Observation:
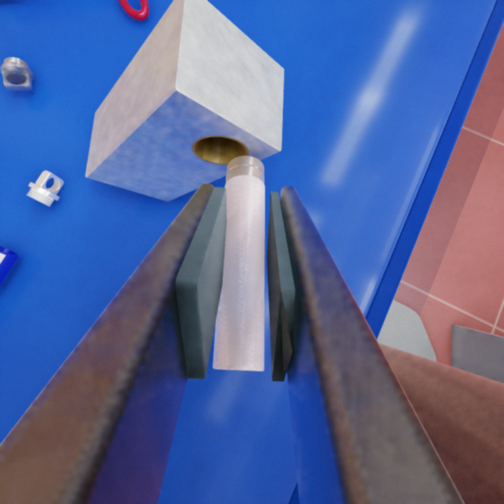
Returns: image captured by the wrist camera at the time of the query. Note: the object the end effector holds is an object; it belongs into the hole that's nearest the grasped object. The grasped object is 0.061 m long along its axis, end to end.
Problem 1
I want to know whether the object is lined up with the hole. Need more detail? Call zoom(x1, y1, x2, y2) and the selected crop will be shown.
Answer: zoom(120, 120, 340, 340)
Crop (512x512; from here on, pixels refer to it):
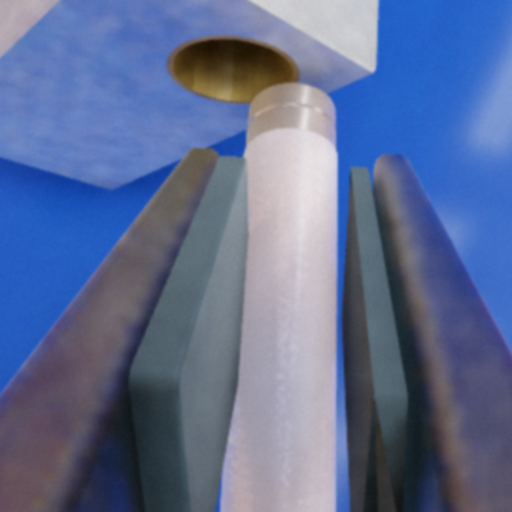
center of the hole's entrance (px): [233, 72]
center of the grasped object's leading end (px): [292, 104]
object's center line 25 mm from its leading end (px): [282, 266]
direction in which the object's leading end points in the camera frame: [0.04, -0.92, 0.39]
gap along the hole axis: 2.7 mm
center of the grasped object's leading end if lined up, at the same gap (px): [232, 91]
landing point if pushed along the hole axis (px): [293, 86]
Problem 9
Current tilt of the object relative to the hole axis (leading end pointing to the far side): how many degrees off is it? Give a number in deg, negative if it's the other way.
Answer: +13
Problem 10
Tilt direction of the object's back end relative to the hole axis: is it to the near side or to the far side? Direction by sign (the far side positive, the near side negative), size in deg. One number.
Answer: -13
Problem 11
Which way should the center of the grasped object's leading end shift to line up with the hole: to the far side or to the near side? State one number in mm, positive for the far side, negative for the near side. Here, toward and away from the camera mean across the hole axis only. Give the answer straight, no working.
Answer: -2.2
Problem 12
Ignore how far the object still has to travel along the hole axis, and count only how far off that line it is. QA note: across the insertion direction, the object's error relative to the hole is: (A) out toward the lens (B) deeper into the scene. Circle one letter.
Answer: B
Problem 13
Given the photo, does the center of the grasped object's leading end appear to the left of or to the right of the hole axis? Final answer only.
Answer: right
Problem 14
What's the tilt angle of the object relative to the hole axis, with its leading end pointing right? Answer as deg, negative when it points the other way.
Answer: +1
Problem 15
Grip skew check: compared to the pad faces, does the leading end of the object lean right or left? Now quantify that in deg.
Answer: 1° right
